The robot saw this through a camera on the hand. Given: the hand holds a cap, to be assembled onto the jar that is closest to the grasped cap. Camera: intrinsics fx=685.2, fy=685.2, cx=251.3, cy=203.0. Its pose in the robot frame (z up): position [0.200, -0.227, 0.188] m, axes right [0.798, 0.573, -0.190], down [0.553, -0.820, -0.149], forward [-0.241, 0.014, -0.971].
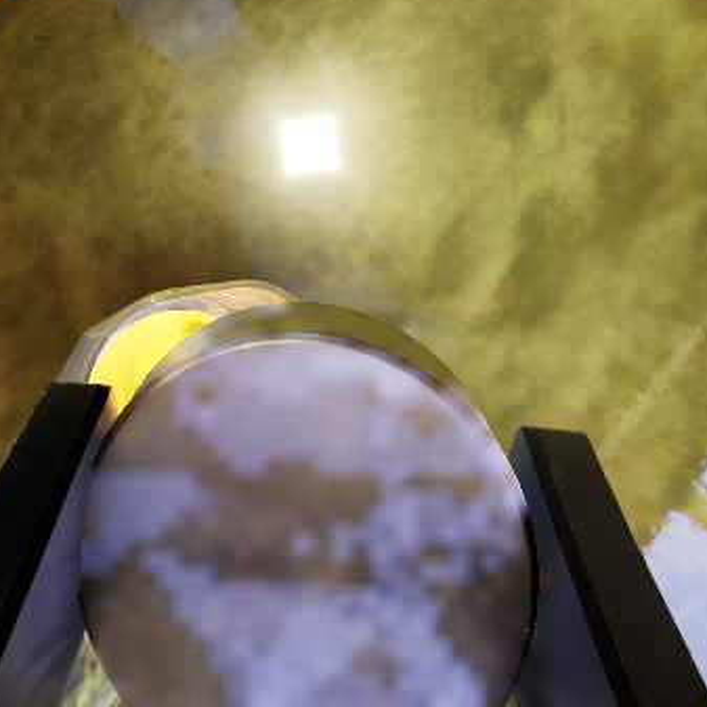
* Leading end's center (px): x=300, y=505
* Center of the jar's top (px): x=163, y=425
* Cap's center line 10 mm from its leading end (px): x=295, y=550
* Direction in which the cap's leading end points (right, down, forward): [0.13, 0.00, 0.99]
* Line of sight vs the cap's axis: 24°
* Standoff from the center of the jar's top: 27.1 mm
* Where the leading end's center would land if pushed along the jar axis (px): x=322, y=455
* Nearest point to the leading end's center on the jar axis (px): x=92, y=462

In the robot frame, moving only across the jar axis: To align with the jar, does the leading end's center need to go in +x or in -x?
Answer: -x

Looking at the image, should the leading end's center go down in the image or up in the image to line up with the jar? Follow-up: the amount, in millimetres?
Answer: 3.6 mm up

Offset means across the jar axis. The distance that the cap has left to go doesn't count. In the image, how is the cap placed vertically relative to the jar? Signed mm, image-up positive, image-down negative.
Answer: -3.6 mm

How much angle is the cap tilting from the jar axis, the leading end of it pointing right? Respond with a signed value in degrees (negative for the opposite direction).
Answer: -4

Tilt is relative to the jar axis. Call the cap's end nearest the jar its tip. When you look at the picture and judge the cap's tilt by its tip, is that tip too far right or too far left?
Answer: The tip is too far left.

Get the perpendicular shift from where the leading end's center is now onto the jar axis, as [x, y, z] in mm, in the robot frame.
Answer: [-22.5, -11.7, 0.0]

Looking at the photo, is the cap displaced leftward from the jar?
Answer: No

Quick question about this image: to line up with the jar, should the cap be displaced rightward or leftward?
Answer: It should be displaced leftward.

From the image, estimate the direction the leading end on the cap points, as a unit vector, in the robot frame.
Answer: [-0.14, 0.09, -0.99]

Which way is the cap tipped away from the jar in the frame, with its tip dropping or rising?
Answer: rising

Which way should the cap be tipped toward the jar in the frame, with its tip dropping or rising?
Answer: dropping

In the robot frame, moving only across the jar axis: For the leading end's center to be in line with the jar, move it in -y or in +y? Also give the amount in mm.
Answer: 11.7 mm -y
